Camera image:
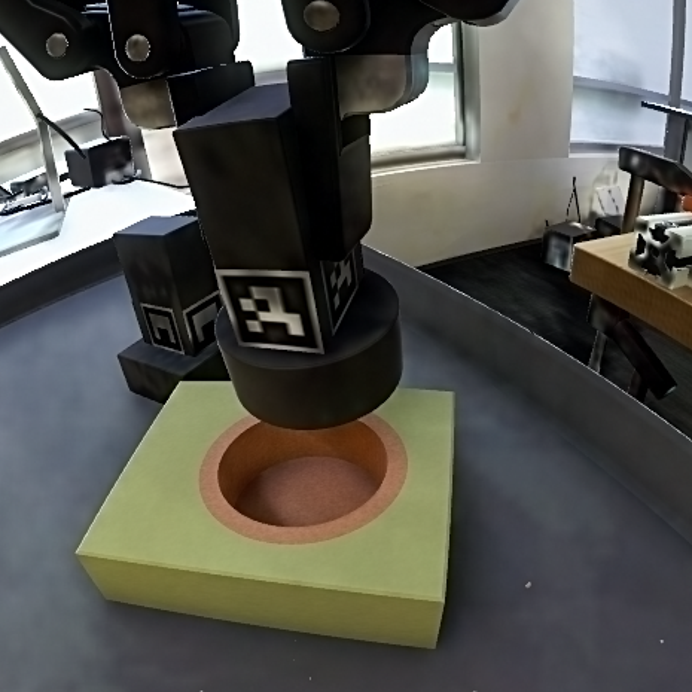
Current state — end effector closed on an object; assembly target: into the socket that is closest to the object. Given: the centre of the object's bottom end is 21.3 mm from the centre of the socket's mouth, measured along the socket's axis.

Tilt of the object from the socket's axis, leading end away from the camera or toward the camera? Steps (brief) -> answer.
If it were straight, the object would be seen about 58° from end-on
It's seen about 50° from end-on
Its top leans 58 - 50 = 8° toward the camera, so its leading end points away from the camera
Answer: Away

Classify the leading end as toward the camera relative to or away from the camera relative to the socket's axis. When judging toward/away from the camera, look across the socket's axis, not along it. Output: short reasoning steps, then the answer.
Leading end at (317, 368), socket at (301, 461)
Gap along the axis ≈ 21.3 mm
Pushed straight in, it lands at (324, 434)
Its miss has a component of 24.1 px away from the camera
Scale that way ≈ 2.45 px/mm
Offset = 24.1 / 2.45 = 9.8 mm
Answer: Away

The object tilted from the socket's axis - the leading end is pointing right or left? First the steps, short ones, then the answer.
Leading end at (317, 368)
50 mm back along its center line: (278, 180)
If it were straight, that would be at (293, 168)
The difference has a component of 17.0 px left
At about 5.16 px/mm, that's 17.0 / 5.16 = 3.3 mm
Its top leans asin(3.3 / 50) = 4° that way, so its leading end points right
Answer: Right
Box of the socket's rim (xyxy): [217, 409, 387, 527]
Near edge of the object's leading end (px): (328, 429)
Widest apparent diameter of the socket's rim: 171 px
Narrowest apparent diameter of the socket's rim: 115 px
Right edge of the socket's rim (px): (386, 451)
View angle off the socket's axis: 48°
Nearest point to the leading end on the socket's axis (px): (291, 394)
